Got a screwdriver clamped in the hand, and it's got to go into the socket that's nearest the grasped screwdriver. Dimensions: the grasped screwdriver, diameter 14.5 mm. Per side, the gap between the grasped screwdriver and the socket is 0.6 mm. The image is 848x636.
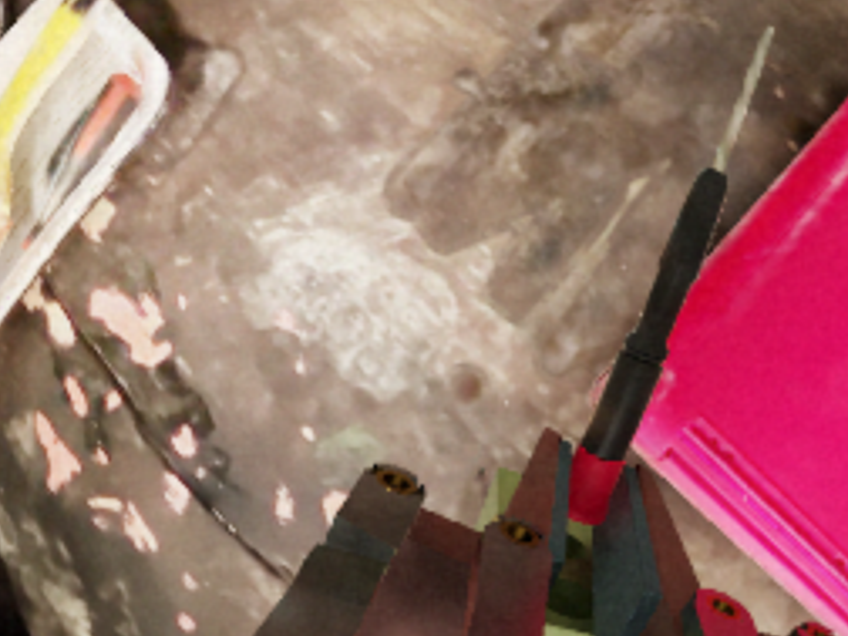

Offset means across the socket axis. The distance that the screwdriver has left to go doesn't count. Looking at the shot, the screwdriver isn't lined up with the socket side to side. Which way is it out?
Right
